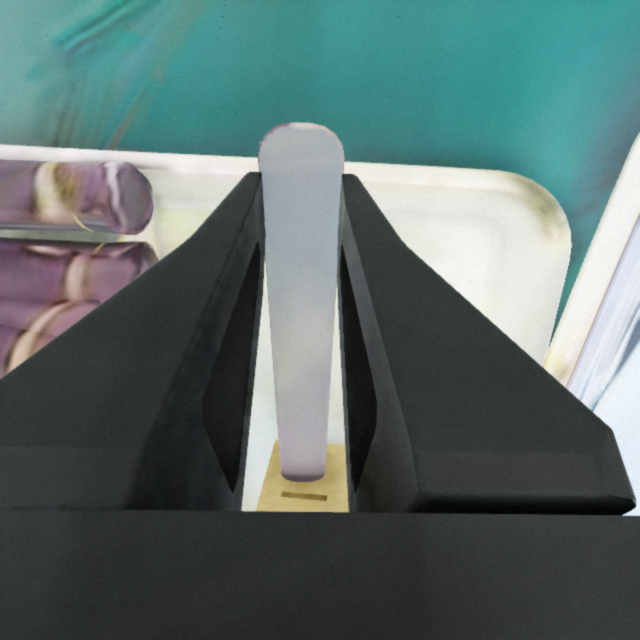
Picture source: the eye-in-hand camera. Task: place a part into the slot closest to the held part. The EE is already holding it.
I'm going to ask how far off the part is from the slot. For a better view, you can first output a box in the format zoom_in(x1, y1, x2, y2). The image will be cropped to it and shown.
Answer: zoom_in(180, 350, 370, 540)
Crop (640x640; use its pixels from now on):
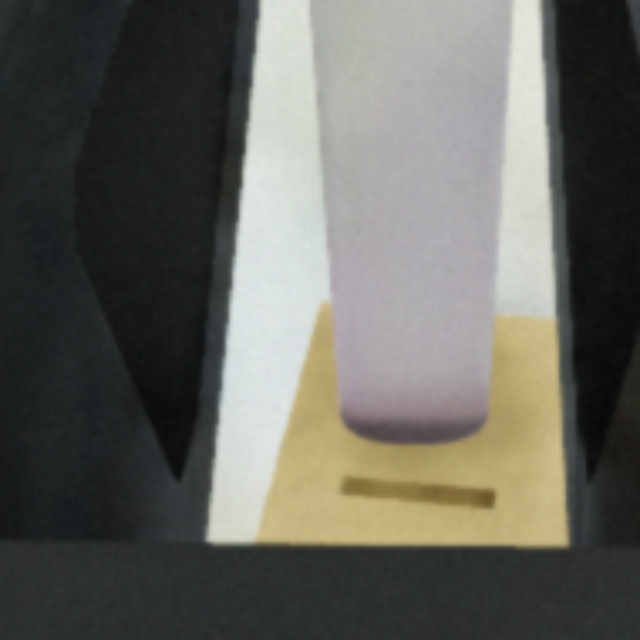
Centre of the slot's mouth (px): (416, 492)
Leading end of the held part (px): (414, 440)
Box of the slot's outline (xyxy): [337, 475, 496, 509]
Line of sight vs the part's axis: 26.1 degrees
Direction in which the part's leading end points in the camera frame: [-0.02, 0.69, 0.72]
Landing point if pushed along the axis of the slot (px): (415, 450)
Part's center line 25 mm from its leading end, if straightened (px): (393, 307)
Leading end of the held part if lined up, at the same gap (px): (415, 483)
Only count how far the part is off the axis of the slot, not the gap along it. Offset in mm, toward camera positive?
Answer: -5.7 mm
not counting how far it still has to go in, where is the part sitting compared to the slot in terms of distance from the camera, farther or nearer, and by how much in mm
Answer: farther, 5.7 mm
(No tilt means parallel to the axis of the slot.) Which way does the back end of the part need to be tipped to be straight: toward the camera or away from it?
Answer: The back end needs to be tipped away from the camera.
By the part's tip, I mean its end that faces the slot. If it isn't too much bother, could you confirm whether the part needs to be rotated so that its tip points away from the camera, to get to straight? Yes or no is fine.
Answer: No
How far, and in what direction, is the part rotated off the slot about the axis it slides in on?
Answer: 8.4 degrees counterclockwise
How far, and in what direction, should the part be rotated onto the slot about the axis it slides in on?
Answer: 8.4 degrees clockwise
